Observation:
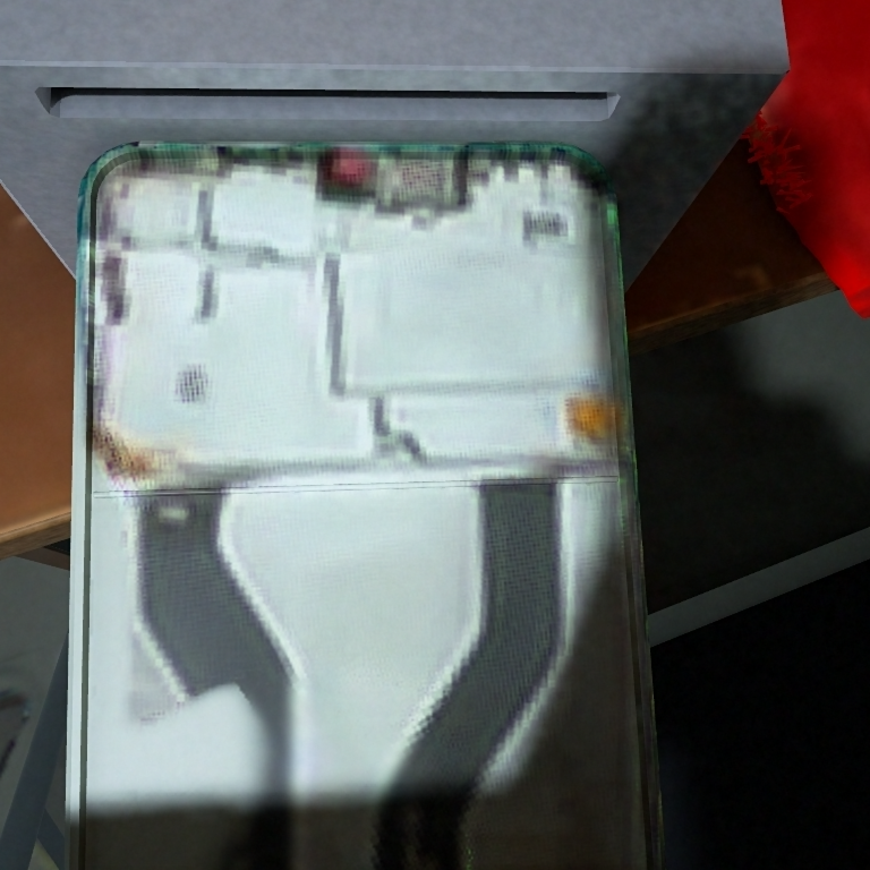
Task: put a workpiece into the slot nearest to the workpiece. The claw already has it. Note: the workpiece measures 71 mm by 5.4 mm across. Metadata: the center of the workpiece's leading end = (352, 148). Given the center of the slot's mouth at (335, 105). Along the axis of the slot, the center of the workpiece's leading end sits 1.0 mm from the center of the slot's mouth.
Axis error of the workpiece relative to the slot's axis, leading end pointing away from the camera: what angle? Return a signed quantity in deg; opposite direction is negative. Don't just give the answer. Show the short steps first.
Leading end at (352, 148)
50 mm back along its center line: (363, 517)
If it were straight, that would be at (360, 514)
The difference has a component of 3.4 px away from the camera
At about 1.09 px/mm, that's 3.4 / 1.09 = 3.1 mm
Its tail end leans asin(3.1 / 50) = 4° that way, so its leading end points toward the camera
So: -4
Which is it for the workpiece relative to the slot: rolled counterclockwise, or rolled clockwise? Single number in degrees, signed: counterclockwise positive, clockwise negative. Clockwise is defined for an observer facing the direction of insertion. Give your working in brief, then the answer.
Across its leading end, its midline runs from (111, 147) to (583, 148)
Matched to the slot, that would run from (112, 148) to (583, 147)
So it's rolled about 1° clockwise
So: -1
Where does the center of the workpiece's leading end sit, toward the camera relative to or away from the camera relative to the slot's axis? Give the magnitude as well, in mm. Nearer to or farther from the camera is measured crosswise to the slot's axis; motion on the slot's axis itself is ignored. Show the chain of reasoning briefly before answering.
Leading end at (352, 148), slot at (335, 105)
Gap along the axis ≈ 1.0 mm
Pushed straight in, it lands at (352, 141)
Its miss has a component of 35.8 px away from the camera
Scale that way ≈ 4.12 px/mm
Offset = 35.8 / 4.12 = 8.7 mm
So: Away, 8.7 mm
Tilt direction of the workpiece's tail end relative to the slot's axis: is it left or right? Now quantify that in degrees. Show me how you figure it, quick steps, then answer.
Leading end at (352, 148)
50 mm back along its center line: (363, 517)
If it were straight, that would be at (360, 514)
The difference has a component of 3.3 px right
At about 7.98 px/mm, that's 3.3 / 7.98 = 0.4 mm
Its tail end leans asin(0.4 / 50) = 0° that way
So: 0°
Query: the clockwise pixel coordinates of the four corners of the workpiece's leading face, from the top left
(105, 137), (587, 139), (578, 157), (115, 156)
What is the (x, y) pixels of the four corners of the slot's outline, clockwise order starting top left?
(32, 86), (622, 92), (608, 121), (51, 117)
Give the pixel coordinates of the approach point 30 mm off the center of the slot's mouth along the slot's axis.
(338, 330)
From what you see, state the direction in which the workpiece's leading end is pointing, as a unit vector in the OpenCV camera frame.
[-0.04, -0.99, 0.16]
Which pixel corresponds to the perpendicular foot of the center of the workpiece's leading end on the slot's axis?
(335, 112)
